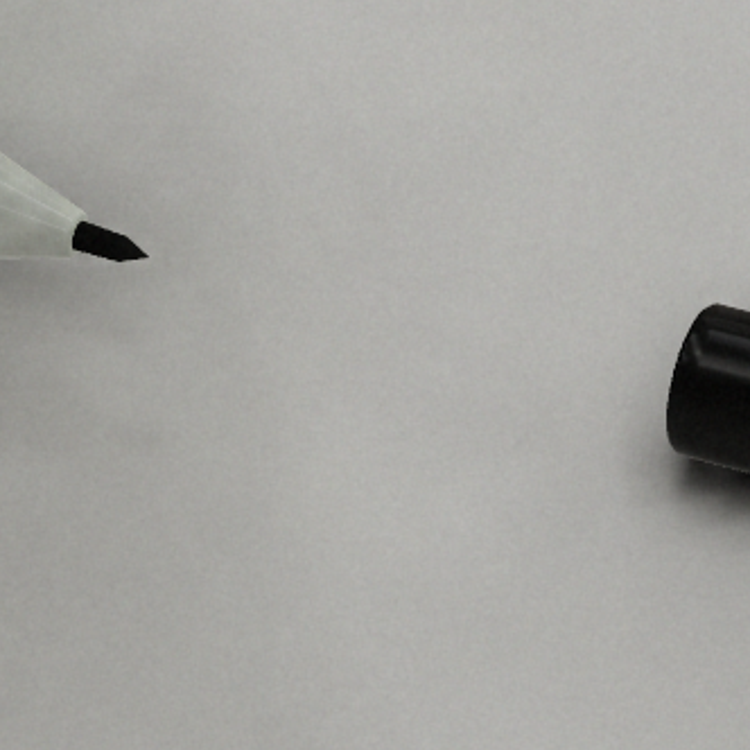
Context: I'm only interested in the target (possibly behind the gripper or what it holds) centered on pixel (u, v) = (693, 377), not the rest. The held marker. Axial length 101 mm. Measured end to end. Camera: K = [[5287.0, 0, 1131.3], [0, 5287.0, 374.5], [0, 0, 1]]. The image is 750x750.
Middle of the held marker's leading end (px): (150, 257)
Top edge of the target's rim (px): (710, 312)
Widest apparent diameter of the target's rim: 131 px
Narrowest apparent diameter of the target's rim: 37 px
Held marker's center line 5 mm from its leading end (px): (78, 235)
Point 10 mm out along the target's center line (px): (549, 341)
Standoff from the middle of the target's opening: 33.8 mm
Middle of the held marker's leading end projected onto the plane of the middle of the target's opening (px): (643, 382)
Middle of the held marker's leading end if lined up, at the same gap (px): (213, 257)
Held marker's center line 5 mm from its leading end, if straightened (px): (79, 239)

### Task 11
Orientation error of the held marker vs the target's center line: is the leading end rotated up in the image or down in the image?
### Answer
Down

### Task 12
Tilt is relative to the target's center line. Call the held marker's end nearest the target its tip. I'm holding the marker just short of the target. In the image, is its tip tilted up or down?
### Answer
Down

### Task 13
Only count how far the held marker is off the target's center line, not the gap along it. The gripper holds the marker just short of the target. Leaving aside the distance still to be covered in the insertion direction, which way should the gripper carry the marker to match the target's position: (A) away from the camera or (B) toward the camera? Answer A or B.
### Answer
A

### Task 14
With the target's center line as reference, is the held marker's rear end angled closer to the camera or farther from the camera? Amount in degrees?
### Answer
Closer, 4°

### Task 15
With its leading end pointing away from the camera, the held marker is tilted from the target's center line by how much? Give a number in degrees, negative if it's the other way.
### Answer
4
